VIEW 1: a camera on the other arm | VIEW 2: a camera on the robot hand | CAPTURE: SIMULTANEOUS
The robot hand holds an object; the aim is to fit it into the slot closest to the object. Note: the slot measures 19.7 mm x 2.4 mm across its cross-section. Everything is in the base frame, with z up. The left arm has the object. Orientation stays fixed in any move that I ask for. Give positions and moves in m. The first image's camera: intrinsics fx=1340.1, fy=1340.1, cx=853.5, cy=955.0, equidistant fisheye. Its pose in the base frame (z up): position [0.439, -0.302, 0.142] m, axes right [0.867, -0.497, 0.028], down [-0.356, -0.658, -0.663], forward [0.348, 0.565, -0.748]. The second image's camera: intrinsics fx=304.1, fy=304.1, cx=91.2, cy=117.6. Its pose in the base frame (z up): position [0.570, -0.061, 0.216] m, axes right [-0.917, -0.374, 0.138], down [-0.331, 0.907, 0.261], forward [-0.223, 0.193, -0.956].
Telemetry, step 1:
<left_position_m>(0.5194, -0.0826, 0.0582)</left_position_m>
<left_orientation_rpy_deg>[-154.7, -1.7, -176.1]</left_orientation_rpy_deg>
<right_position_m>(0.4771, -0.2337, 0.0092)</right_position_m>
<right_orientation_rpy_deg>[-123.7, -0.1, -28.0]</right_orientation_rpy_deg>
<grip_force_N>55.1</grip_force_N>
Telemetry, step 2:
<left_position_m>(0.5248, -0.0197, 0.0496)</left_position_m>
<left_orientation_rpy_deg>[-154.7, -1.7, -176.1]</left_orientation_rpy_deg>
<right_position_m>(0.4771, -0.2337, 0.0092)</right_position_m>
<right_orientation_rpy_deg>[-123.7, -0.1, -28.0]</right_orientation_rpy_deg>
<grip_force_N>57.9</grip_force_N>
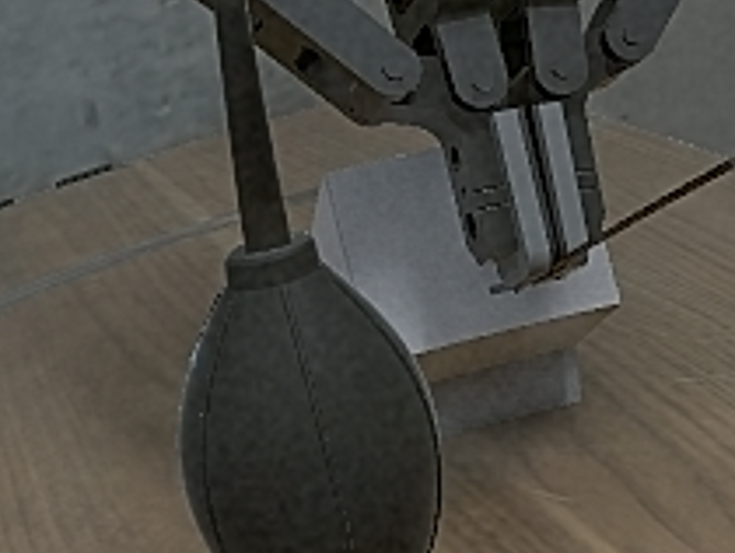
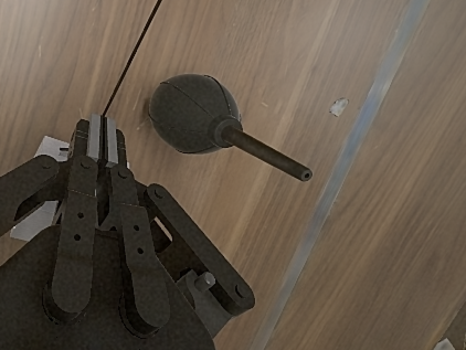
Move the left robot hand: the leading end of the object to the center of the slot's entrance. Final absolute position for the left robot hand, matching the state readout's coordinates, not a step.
(0.5221, -0.0145, 0.0468)
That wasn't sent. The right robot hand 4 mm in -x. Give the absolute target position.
(0.4731, -0.2337, 0.0092)
